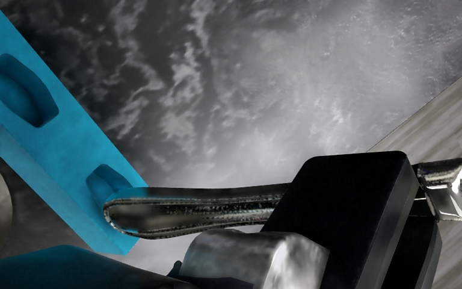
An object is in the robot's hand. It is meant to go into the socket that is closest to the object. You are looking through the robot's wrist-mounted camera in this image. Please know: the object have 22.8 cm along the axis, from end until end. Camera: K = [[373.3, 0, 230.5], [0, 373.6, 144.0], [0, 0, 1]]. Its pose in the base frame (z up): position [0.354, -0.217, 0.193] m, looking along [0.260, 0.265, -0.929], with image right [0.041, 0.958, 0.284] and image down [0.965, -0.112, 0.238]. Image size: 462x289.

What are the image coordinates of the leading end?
(112,216)
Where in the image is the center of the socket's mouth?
(116,195)
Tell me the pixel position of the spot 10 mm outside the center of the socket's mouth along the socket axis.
(128,194)
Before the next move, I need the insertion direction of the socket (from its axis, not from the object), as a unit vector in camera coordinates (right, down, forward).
[-0.68, 0.15, 0.71]
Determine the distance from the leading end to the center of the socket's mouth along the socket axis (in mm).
2.7
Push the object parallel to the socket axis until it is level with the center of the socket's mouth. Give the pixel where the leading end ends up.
(109,216)
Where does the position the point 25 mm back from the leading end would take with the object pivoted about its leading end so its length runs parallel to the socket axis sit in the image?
(147,215)
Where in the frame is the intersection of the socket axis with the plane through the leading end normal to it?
(119,195)
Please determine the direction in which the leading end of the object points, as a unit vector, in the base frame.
[0.30, -0.56, -0.77]
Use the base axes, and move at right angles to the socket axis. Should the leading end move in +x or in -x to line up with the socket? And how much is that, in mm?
6.4 mm -x
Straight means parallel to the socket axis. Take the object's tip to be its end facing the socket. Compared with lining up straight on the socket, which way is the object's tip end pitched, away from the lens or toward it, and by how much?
Toward the lens, 5°
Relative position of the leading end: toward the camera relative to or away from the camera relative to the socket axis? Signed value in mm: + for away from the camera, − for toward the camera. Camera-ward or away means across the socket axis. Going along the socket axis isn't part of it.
-3.0
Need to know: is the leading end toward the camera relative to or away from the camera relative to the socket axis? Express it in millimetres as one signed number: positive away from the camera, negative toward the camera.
-3.0
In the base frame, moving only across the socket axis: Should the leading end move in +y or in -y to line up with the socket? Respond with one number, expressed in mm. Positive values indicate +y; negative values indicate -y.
3.1
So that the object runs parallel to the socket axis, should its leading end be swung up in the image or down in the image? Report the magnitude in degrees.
1 deg up
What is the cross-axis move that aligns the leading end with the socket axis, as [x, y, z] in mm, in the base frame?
[-6.4, 3.1, -4.2]
